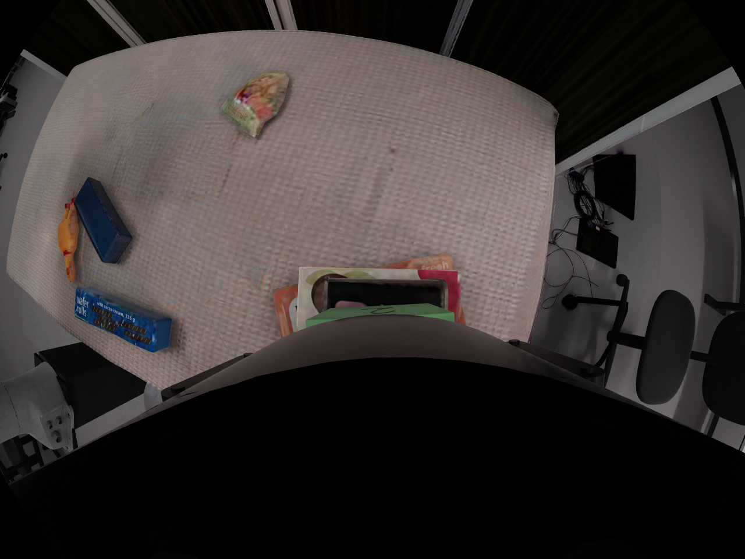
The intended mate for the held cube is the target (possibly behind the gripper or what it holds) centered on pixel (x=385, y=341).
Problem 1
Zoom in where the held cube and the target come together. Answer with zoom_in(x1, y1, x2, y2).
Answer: zoom_in(220, 220, 480, 480)
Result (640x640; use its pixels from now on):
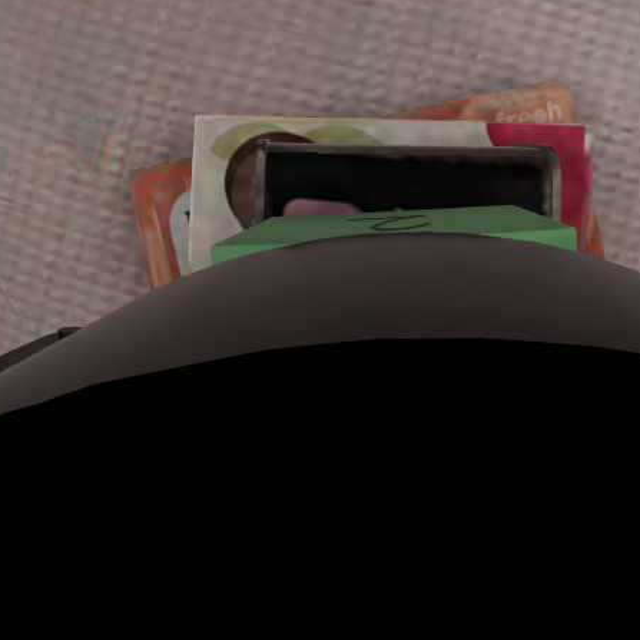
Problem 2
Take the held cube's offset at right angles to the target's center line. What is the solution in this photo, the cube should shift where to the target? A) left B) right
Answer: B
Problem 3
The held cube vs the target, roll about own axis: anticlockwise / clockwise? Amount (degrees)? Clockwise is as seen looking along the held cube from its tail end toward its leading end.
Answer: 4° anticlockwise
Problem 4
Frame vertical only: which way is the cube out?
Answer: Toward the bottom
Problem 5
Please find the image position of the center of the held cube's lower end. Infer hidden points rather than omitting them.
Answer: [398, 331]
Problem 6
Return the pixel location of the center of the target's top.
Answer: [407, 299]
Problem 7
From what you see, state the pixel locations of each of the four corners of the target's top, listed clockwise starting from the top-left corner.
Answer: [252, 161], [561, 165], [548, 419], [254, 421]
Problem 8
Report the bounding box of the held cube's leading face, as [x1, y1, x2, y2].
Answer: [270, 204, 519, 445]
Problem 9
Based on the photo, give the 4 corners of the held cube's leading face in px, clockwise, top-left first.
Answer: [270, 216], [514, 204], [519, 434], [287, 445]
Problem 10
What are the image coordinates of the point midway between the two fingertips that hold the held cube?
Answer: [398, 330]
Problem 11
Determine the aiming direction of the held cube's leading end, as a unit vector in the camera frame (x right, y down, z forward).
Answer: [0.02, 0.02, 1.00]
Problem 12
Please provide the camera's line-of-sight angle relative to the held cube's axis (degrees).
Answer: 14
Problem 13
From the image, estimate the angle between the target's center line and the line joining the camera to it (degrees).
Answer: 13
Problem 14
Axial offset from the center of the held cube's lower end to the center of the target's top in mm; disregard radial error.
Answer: Hard to tell from nearly end-on: roughly 0 to 9 mm. A side view would settle it.
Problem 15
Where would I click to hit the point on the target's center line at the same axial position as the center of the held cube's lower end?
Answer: [408, 301]
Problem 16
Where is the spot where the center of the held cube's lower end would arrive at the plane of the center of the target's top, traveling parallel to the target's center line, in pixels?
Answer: [397, 328]
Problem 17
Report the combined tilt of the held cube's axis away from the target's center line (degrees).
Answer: 3
